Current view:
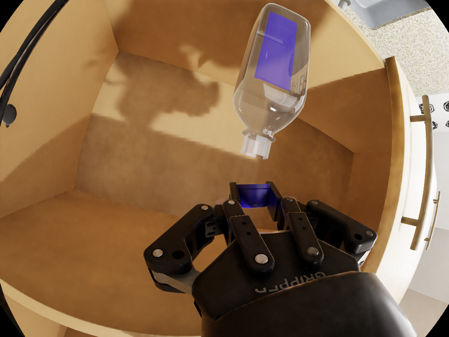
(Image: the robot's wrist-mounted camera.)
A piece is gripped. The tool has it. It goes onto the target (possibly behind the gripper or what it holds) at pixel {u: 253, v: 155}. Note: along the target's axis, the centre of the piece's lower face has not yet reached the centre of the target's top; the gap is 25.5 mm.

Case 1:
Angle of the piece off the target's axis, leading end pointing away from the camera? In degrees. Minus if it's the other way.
1
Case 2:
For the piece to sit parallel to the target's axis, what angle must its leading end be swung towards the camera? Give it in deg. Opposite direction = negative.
1
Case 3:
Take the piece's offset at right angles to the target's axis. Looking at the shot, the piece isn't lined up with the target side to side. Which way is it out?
Right
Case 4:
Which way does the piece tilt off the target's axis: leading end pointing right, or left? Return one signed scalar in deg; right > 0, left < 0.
-15
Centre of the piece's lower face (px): [252, 184]
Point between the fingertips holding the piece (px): [250, 190]
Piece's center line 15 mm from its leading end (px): [252, 201]
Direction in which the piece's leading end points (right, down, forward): [-0.01, -1.00, 0.09]
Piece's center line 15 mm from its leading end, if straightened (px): [248, 200]
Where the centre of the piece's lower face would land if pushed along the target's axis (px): [259, 156]
